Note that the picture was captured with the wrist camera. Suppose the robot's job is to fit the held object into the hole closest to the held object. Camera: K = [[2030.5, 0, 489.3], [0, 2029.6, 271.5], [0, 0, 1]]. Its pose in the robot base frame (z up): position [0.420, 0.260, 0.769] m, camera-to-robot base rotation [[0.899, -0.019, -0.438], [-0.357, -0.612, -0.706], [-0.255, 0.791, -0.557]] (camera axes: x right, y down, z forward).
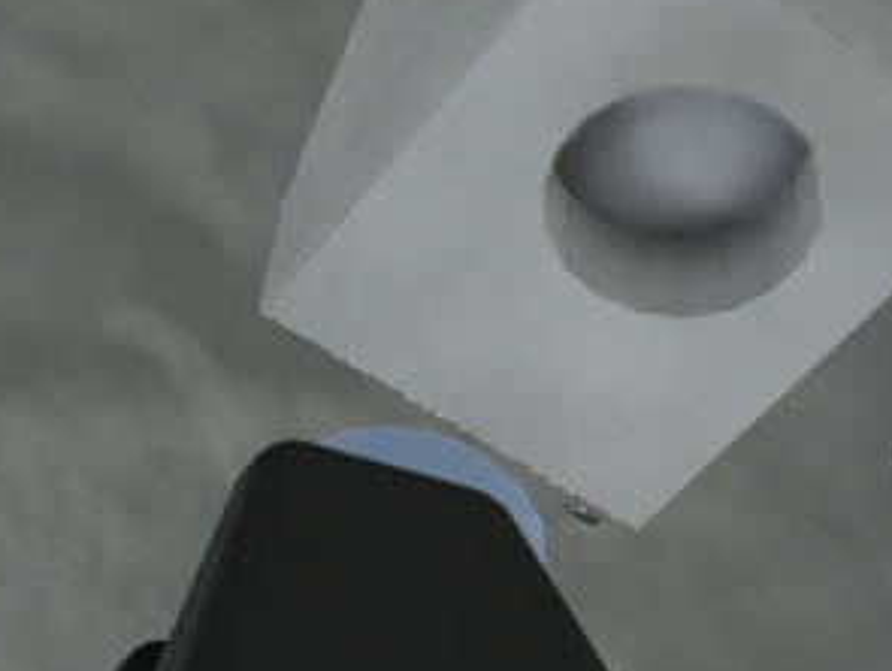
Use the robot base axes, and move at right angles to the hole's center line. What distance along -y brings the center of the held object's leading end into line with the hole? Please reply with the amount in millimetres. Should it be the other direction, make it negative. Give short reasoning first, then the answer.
Move right ≈ 17.4 mm, along [0.91, -0.35, -0.21]
Move to the far side ≈ 0.3 mm, along [-0.27, -0.91, 0.31]
y: 17.4 × -0.35 + 0.3 × -0.91 = -6.4 mm
Final answer: 6.4
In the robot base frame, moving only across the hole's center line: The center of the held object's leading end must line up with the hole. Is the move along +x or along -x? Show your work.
Move right ≈ 17.4 mm, along [0.91, -0.35, -0.21]
Move to the far side ≈ 0.3 mm, along [-0.27, -0.91, 0.31]
x: 17.4 × 0.91 + 0.3 × -0.27 = 15.8 mm
Final answer: +x
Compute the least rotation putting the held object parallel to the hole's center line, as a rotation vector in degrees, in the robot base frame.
[2, 6, -2]
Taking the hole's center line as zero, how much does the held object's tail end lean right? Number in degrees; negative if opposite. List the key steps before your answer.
Leading end at (407, 532)
10 mm back along its center line: (372, 654)
If it were straight, that would be at (392, 657)
The difference has a component of 20.0 px left
At about 18.12 px/mm, that's 20.0 / 18.12 = 1.1 mm
Its tail end leans asin(1.1 / 10) = 6° that way, so its leading end points right
Final answer: -6
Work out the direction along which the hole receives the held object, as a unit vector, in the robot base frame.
[-0.30, -0.23, -0.92]
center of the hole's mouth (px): (682, 205)
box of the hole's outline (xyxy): [542, 85, 824, 316]
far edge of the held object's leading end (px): (409, 634)
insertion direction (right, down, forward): [0.04, -0.59, 0.81]
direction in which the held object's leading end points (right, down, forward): [0.15, -0.57, 0.81]
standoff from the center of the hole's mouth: 35.7 mm
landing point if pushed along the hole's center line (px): (444, 196)
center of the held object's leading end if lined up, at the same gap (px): (702, 545)
